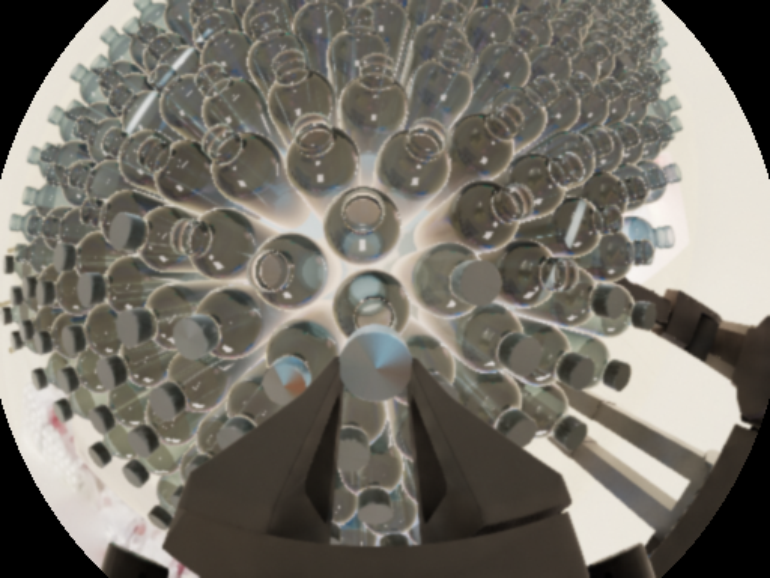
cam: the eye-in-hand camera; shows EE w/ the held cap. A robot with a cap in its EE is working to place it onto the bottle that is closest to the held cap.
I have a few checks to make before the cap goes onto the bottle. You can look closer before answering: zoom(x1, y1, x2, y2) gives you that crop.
zoom(280, 250, 440, 410)
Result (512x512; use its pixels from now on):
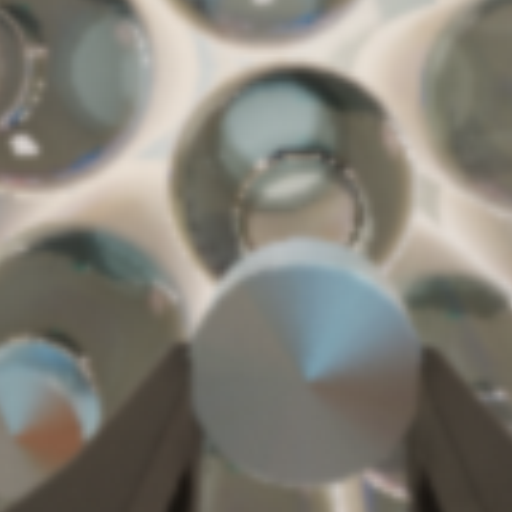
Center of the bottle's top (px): (304, 230)
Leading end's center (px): (305, 341)
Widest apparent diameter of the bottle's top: 136 px
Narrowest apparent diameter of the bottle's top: 133 px
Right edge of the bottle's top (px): (372, 228)
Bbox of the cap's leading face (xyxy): [202, 239, 407, 436]
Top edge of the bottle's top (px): (304, 161)
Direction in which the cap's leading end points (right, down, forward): [-0.03, -0.04, 1.00]
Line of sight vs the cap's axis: 16°

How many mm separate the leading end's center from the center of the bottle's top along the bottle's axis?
Can't tell exactly when looking along the axis: probably 38 to 55 mm. A look from the side would settle it.
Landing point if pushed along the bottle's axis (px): (292, 272)

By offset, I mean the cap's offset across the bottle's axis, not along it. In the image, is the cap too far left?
Yes

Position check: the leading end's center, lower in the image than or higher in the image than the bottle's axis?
Lower

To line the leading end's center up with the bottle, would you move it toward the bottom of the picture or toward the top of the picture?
Up
